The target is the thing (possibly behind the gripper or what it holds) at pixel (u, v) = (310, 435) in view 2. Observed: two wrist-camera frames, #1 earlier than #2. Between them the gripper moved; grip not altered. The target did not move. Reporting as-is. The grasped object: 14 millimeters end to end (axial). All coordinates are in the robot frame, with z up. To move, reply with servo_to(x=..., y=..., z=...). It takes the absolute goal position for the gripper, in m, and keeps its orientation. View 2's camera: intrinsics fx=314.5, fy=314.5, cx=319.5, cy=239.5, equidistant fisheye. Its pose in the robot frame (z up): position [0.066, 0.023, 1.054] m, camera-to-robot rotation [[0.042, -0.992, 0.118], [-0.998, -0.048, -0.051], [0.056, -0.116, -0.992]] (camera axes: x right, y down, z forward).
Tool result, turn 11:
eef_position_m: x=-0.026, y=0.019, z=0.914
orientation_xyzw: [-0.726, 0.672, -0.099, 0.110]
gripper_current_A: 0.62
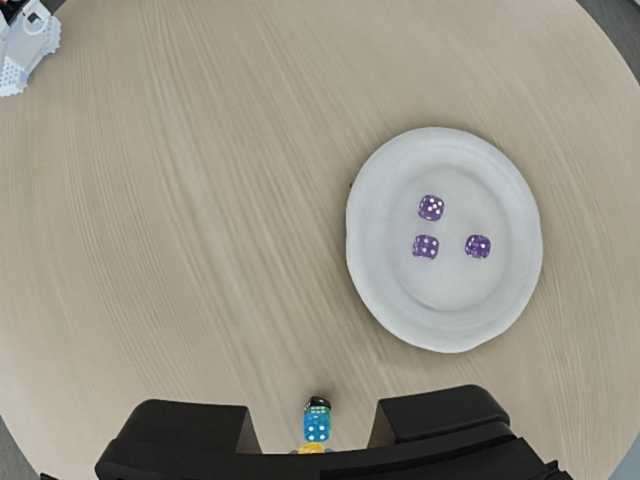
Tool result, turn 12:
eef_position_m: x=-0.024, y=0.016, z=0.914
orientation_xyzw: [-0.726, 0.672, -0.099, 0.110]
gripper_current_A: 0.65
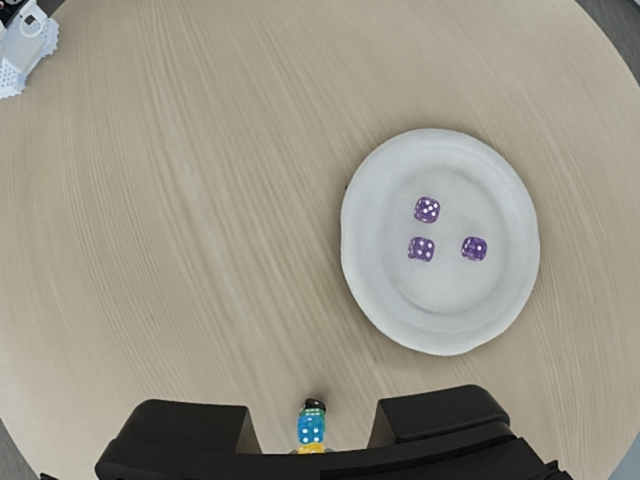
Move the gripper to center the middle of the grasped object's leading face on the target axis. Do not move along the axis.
servo_to(x=-0.021, y=0.017, z=0.914)
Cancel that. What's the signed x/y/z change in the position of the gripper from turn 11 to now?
x=0.002, y=-0.003, z=0.000
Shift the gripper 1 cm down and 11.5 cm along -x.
servo_to(x=-0.139, y=0.016, z=0.904)
